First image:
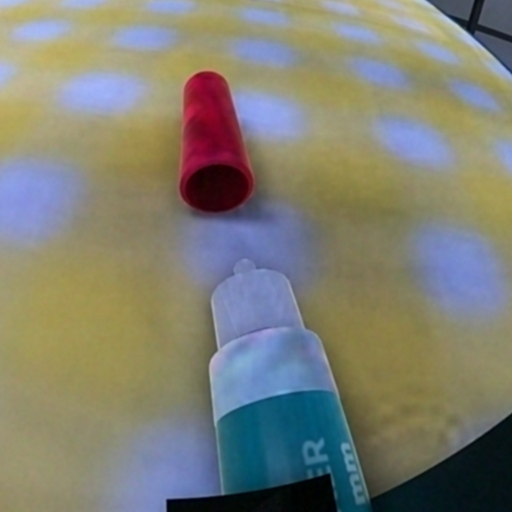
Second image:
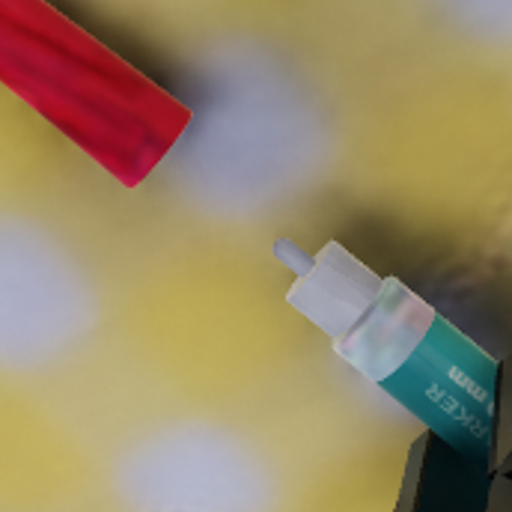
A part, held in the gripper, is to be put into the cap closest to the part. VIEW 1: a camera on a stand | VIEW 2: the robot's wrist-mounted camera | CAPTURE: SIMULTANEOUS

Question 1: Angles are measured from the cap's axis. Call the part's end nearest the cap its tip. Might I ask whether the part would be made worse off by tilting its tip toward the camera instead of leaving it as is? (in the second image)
No
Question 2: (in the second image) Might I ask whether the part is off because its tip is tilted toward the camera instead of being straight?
No
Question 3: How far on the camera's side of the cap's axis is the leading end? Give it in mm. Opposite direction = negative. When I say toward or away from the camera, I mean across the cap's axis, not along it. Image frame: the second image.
5.3
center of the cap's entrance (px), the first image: (217, 188)
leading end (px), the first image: (243, 261)
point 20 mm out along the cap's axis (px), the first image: (225, 264)
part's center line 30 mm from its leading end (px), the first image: (283, 434)
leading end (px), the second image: (274, 241)
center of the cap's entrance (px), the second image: (161, 151)
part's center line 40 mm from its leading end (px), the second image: (460, 392)
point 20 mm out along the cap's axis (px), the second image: (256, 226)
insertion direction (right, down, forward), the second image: [-0.77, -0.60, -0.22]
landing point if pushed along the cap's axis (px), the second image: (163, 153)
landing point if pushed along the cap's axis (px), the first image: (229, 171)
